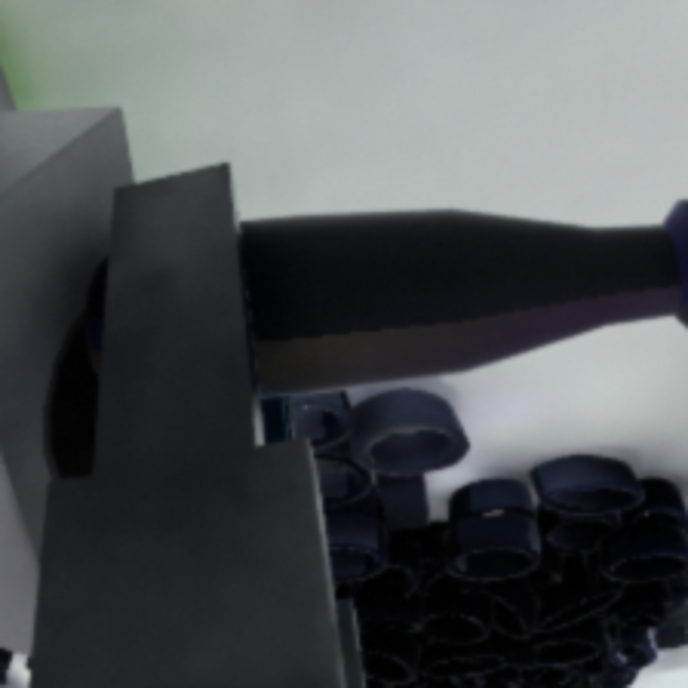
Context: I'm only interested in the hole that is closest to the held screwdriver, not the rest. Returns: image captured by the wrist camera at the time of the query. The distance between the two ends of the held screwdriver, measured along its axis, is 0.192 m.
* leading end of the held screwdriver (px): (111, 321)
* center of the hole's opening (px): (101, 400)
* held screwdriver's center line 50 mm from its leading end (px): (442, 294)
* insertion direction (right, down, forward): [-0.92, -0.05, 0.38]
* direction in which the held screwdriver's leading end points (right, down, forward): [-0.94, 0.09, 0.33]
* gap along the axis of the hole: 1 mm
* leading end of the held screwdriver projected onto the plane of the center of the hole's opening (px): (104, 321)
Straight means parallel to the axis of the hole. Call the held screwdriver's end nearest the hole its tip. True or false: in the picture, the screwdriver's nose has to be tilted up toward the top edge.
True
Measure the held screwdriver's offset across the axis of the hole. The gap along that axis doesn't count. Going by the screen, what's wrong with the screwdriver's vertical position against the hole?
It's high
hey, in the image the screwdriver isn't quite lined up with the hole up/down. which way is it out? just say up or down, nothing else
up
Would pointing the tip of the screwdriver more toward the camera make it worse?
Yes
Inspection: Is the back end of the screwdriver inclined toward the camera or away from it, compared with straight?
The back end is inclined 2° away from the camera.
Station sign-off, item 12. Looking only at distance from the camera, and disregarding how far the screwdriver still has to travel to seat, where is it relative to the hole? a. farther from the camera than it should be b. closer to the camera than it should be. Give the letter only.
b
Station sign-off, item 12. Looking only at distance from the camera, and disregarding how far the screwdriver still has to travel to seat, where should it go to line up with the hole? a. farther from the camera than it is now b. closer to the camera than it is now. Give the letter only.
a
